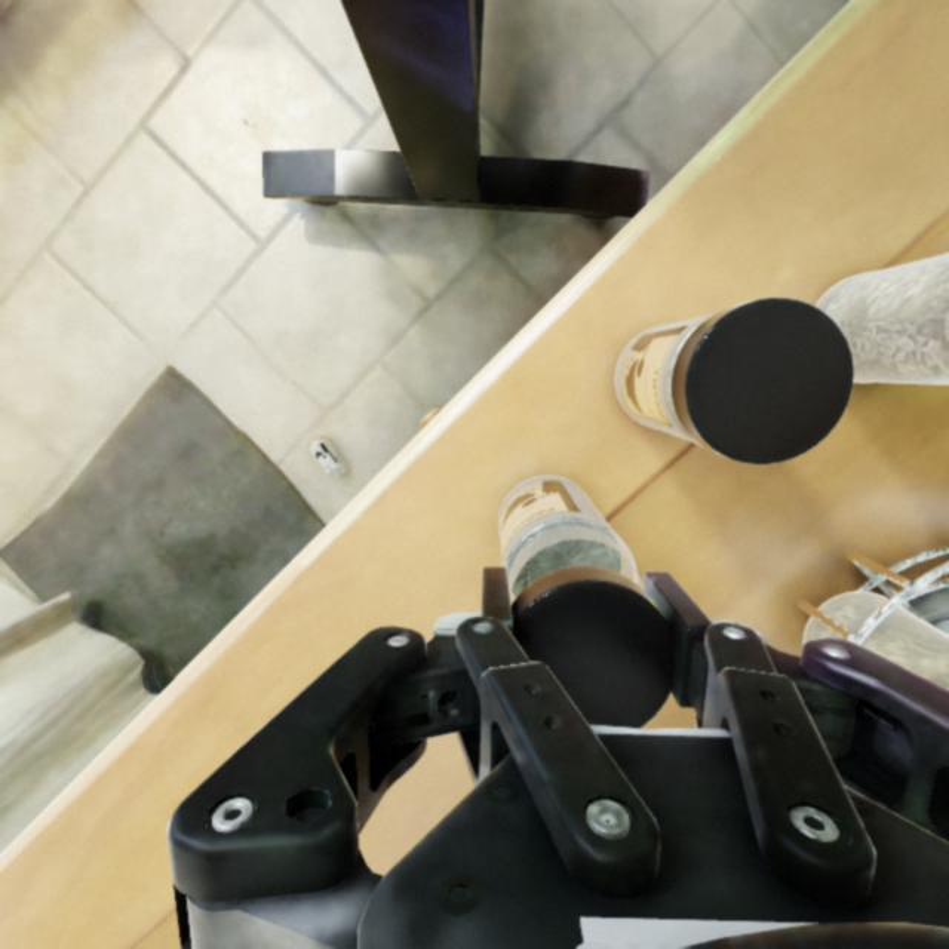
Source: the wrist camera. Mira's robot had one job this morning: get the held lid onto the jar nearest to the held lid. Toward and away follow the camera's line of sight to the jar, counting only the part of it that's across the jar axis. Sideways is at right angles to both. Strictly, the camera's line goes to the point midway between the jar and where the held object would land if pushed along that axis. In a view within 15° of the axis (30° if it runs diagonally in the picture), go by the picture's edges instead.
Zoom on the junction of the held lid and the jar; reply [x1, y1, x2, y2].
[410, 480, 730, 800]
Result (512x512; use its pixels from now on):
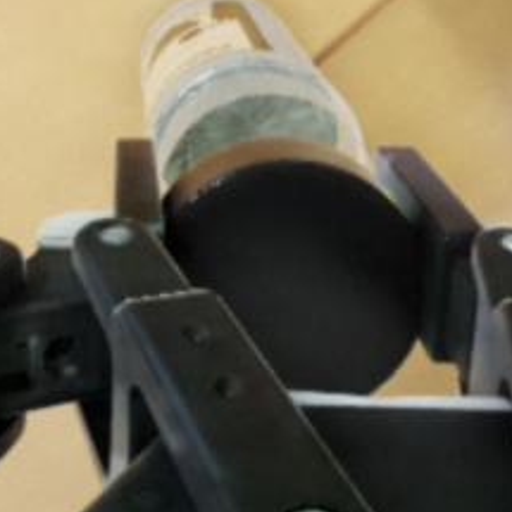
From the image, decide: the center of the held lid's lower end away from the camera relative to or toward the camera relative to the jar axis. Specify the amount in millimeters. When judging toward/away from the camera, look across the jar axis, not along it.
5.4 mm away
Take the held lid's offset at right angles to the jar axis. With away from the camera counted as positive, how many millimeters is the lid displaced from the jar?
5.4 mm
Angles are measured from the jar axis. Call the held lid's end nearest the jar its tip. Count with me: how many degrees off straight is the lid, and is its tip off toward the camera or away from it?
2 degrees, away from the camera.
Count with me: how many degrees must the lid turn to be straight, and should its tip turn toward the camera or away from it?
2 degrees, toward the camera.
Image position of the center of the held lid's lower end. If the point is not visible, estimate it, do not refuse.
(274, 259)
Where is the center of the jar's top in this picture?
(256, 167)
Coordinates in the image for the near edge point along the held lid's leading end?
(232, 142)
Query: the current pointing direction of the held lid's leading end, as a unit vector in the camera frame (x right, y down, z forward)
[0.03, -0.15, 0.99]
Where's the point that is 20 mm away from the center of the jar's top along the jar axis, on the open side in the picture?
(272, 211)
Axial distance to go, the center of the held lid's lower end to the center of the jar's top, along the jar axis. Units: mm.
26.3 mm
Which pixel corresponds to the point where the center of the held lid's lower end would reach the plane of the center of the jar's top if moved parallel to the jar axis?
(252, 195)
